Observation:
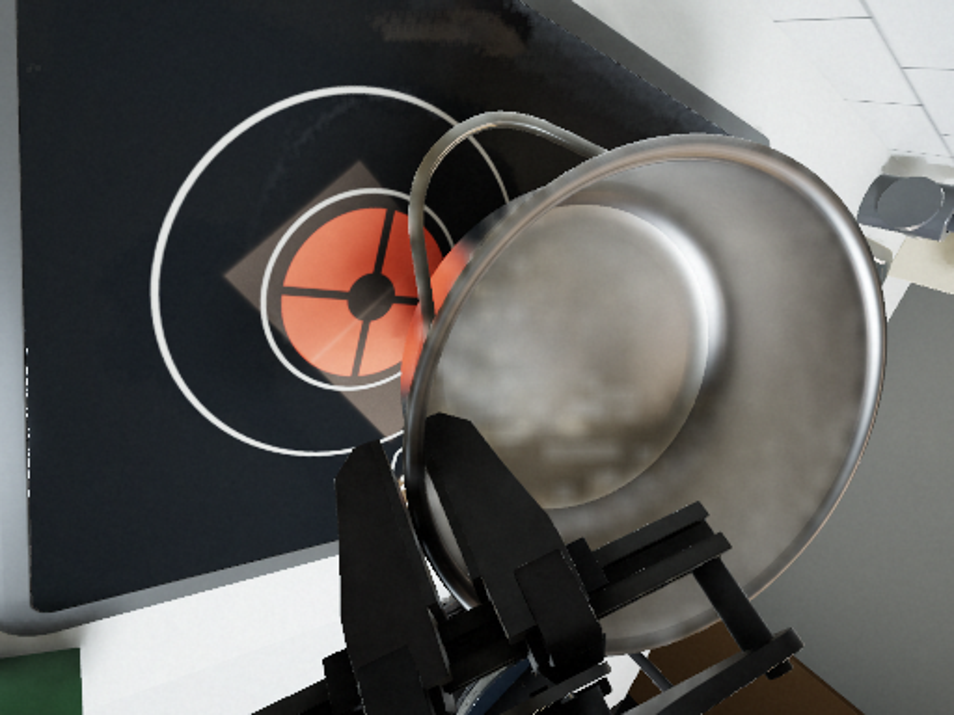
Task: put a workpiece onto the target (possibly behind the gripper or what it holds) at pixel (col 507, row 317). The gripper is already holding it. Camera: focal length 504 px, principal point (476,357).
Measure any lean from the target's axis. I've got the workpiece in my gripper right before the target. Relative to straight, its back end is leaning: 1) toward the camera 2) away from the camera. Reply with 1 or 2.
1

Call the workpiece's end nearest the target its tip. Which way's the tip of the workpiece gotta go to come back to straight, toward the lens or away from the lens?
Toward

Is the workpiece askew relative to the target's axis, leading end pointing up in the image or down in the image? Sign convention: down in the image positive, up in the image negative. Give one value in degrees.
1
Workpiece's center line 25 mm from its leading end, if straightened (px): (635,405)
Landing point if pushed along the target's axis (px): (504,324)
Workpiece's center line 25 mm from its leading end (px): (613,391)
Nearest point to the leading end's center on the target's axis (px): (575,357)
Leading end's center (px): (572,366)
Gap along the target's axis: 34 mm
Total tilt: 24°
